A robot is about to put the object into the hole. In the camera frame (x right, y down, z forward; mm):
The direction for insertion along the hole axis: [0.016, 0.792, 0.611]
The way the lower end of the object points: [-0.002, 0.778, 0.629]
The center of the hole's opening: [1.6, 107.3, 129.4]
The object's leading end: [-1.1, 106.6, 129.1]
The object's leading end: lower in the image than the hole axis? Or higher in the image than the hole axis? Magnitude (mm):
higher, 0.3 mm

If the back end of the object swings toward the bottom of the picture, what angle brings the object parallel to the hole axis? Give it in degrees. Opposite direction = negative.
-1.3

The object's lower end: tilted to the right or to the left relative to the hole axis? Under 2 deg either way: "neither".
neither

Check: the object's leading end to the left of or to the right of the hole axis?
left
